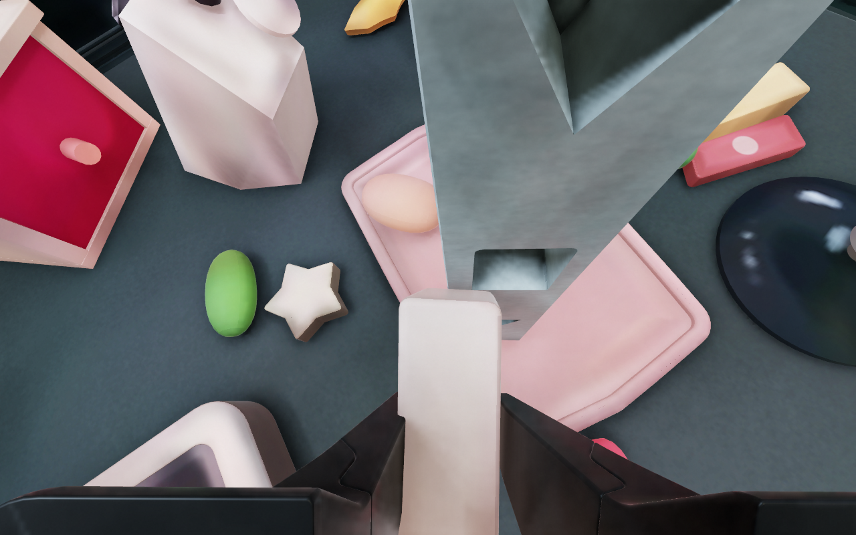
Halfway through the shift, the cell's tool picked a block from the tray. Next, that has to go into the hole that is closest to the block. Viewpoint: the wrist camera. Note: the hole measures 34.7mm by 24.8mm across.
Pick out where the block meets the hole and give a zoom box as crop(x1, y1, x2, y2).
crop(220, 85, 670, 535)
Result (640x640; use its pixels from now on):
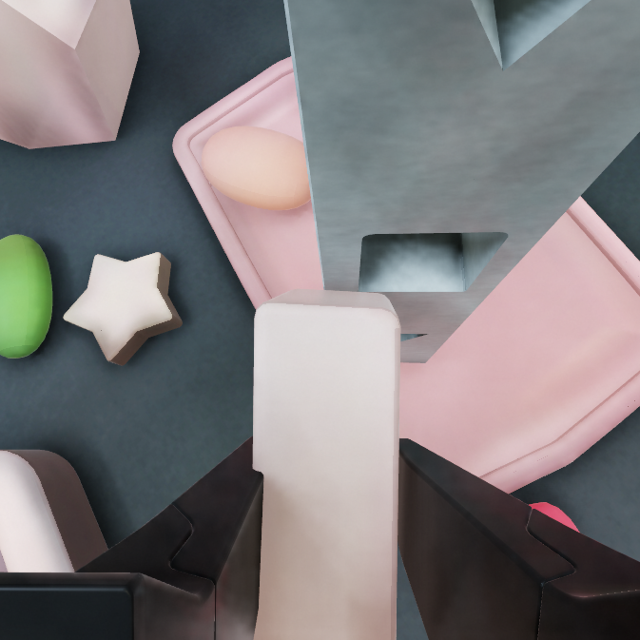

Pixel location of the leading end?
[332, 295]

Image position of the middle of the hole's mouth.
[421, 267]

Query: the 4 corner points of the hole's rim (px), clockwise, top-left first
[362, 233], [511, 232], [465, 292], [357, 291]

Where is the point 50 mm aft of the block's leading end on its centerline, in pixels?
[325, 557]

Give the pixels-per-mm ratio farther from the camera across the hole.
1.7

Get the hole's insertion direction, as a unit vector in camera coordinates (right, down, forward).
[0.03, -0.94, 0.35]

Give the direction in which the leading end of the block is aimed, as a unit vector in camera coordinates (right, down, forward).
[0.02, -1.00, -0.02]

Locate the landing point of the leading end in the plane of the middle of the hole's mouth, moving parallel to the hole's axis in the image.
[332, 256]

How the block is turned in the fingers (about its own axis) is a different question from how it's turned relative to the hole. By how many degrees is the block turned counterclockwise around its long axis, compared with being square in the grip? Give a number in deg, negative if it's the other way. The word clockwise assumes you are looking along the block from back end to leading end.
10

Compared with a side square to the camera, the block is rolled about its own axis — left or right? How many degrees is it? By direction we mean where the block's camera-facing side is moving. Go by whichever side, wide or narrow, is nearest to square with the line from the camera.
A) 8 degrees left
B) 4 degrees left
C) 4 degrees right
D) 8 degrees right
B

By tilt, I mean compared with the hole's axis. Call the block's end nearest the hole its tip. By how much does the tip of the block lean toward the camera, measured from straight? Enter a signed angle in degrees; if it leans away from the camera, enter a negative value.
22°

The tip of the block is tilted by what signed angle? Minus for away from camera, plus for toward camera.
+22°

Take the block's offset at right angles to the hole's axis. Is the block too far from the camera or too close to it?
Too close to the camera, by 7.3 mm.

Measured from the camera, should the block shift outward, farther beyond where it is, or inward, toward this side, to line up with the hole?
Outward

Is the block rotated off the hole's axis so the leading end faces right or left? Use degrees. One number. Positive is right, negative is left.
3

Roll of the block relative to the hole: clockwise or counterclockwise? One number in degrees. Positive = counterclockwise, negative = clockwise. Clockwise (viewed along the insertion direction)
2
